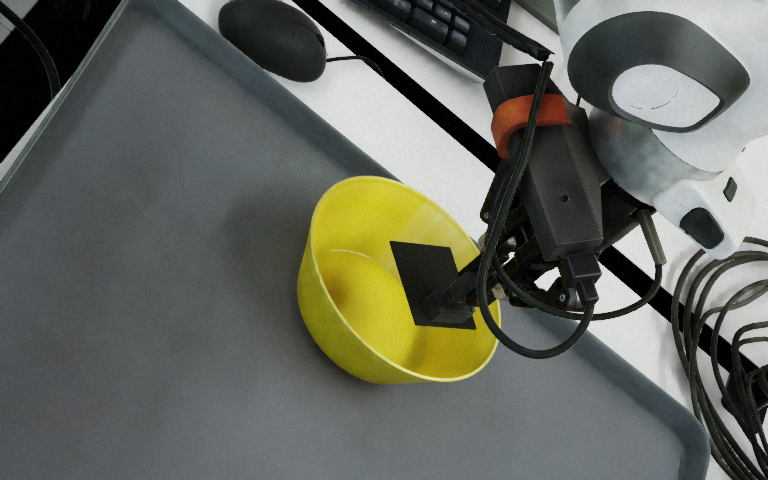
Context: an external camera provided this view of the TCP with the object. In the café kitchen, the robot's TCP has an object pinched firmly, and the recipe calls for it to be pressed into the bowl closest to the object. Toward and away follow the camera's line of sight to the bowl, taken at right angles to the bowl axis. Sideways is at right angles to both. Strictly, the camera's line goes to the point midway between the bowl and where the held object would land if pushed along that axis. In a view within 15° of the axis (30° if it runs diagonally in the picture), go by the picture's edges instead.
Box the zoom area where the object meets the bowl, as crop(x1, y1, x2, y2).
crop(280, 60, 660, 440)
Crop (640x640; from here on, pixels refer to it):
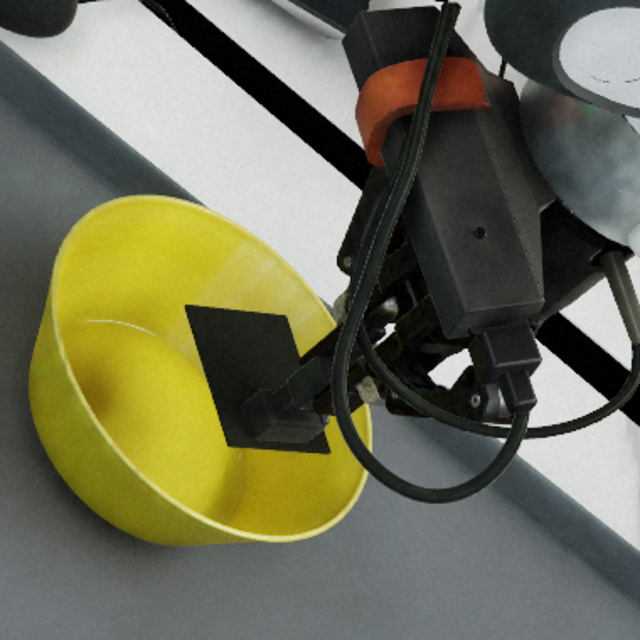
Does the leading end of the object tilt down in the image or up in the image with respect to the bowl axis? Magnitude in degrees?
up, 1°
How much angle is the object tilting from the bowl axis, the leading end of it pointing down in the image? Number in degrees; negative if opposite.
-1
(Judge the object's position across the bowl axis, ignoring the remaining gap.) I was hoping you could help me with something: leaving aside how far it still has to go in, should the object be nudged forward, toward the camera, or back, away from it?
forward
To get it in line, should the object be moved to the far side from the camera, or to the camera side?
To the camera side, 2.5 mm.
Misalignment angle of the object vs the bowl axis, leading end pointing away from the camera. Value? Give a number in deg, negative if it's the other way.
0
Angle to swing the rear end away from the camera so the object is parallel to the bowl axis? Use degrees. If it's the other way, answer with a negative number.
0
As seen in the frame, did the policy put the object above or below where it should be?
Below
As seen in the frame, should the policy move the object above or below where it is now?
Above
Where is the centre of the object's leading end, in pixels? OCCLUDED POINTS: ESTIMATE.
x=256, y=380
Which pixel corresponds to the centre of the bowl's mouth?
x=216, y=362
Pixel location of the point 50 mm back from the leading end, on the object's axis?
x=326, y=325
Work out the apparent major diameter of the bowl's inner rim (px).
384 px
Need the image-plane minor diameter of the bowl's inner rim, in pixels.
246 px
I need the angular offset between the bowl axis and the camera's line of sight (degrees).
50°
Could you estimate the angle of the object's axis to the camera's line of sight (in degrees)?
51°
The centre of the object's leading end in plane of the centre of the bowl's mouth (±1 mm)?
no
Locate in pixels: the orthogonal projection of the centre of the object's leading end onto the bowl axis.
x=228, y=352
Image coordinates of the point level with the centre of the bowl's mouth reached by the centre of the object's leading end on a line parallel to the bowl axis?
x=244, y=390
